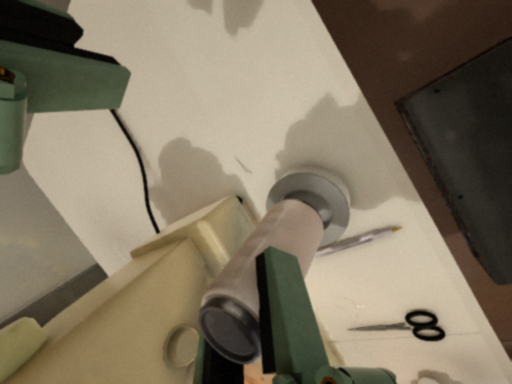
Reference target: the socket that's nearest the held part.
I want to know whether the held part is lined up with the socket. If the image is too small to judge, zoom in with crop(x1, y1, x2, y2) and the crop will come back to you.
crop(140, 144, 380, 384)
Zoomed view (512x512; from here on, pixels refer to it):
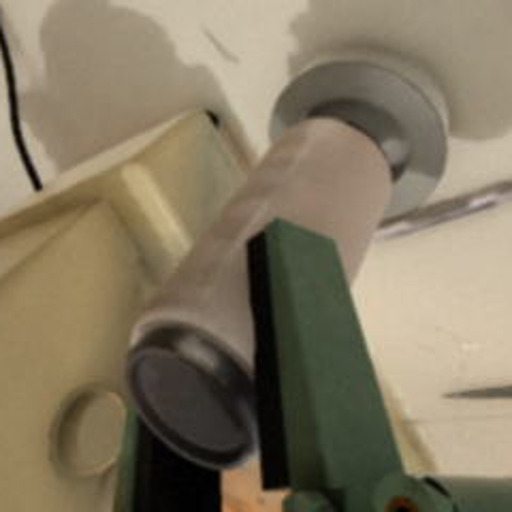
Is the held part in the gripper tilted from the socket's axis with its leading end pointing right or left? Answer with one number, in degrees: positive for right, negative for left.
3
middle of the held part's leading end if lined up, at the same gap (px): (340, 168)
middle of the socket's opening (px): (351, 146)
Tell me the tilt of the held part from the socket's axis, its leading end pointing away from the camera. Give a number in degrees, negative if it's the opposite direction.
2
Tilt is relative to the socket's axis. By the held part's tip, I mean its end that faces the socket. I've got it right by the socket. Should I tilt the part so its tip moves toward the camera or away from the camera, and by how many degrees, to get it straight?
Tip toward the camera, 2°
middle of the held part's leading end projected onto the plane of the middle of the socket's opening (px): (343, 143)
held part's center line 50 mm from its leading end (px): (297, 222)
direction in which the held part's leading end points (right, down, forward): [0.42, -0.31, 0.85]
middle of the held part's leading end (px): (332, 165)
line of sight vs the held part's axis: 30°
